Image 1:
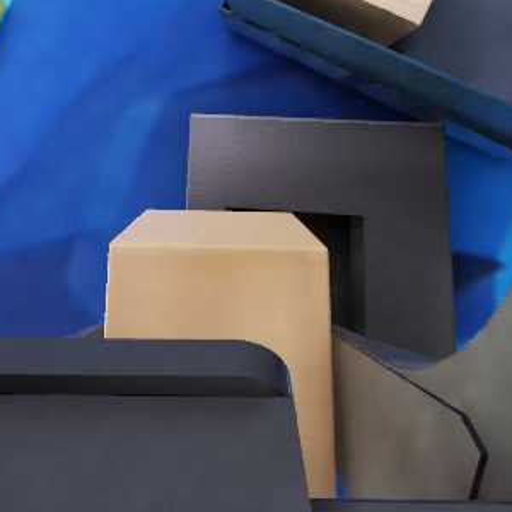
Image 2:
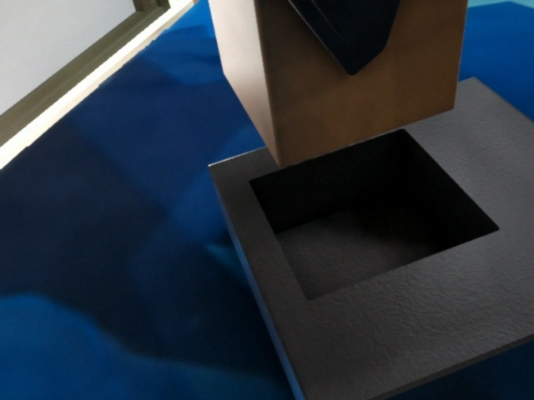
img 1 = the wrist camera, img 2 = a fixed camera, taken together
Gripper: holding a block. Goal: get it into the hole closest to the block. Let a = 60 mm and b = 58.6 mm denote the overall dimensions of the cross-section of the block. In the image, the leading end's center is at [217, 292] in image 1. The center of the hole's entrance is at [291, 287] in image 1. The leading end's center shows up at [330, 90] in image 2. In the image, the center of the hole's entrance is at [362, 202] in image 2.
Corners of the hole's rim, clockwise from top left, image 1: [223, 206], [363, 216], [367, 375], [218, 359]
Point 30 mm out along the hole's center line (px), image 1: [297, 314]
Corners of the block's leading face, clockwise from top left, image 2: [223, 74], [370, 28], [455, 109], [279, 170]
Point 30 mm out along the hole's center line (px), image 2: [355, 129]
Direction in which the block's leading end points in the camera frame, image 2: [0.12, 0.69, 0.71]
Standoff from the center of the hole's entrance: 26.4 mm
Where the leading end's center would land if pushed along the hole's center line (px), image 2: [337, 151]
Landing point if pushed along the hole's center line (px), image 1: [223, 271]
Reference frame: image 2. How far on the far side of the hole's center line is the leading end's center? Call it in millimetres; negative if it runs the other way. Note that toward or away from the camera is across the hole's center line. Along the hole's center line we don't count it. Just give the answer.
29.5
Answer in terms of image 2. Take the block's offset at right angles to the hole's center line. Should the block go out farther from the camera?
No
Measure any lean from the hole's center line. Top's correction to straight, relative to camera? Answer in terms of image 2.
4° away from the camera.
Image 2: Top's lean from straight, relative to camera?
4° toward the camera.
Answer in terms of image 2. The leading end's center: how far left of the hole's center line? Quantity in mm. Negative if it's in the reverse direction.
6.7
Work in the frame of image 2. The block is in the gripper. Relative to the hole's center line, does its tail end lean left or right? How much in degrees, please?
Right, 3°
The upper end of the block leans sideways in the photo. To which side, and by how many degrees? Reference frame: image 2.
Right, 3°
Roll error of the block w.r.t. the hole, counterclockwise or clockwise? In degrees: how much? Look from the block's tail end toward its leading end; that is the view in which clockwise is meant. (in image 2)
Counterclockwise, 2°
